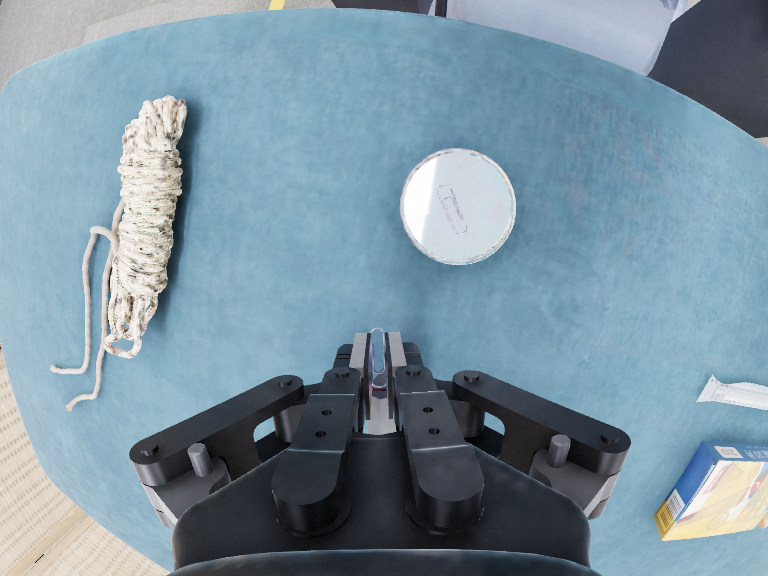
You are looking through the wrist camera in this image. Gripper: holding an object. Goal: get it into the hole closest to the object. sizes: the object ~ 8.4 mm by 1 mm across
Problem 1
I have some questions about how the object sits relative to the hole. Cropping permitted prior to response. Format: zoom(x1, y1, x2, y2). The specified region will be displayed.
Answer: zoom(330, 300, 430, 400)
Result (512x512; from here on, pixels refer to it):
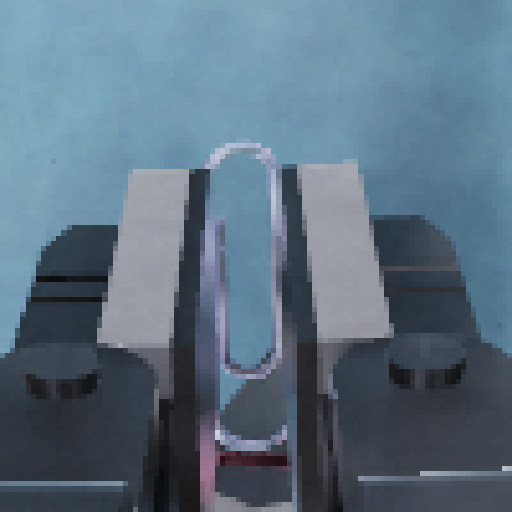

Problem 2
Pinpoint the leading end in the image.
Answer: [254, 451]

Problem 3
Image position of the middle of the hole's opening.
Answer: [273, 460]

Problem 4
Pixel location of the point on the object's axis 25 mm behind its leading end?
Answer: [244, 182]

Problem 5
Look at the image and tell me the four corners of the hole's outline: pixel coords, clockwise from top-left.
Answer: [223, 451], [329, 457], [325, 470], [217, 464]

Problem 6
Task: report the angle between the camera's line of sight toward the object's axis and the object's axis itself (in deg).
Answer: 69 degrees

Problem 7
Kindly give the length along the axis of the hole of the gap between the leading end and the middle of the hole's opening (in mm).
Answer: 1.2 mm

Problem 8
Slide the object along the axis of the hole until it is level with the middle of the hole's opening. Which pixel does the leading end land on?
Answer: [255, 462]

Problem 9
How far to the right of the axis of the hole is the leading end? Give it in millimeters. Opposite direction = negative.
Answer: -1.7

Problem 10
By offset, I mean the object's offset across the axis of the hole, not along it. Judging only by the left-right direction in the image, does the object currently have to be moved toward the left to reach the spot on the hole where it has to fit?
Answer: No

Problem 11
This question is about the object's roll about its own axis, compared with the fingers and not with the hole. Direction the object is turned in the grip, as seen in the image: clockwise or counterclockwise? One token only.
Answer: counterclockwise

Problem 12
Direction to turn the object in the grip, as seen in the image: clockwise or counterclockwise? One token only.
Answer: clockwise

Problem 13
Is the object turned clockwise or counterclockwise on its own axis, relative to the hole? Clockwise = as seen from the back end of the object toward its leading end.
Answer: Counterclockwise

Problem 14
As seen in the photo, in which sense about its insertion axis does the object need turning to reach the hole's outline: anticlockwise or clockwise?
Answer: clockwise

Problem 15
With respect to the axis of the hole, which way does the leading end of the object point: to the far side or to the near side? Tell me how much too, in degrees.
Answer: Near side, 8 degrees

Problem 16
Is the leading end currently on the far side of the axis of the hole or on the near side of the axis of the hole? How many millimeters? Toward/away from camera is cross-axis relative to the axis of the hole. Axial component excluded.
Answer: Near side, 0.3 mm

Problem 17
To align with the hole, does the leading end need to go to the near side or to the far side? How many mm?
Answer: Far side, 0.3 mm

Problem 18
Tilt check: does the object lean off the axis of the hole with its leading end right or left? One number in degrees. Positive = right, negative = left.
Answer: 0
